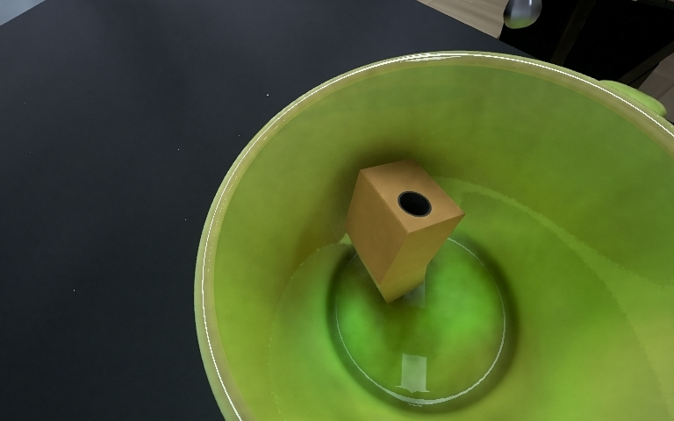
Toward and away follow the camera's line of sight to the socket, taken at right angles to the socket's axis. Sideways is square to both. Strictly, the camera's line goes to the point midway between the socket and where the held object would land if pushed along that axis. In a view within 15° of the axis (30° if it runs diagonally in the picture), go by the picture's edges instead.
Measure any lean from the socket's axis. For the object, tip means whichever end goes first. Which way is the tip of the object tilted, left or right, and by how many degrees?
Right, 23 degrees
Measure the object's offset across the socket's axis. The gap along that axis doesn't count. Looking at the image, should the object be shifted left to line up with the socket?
Yes
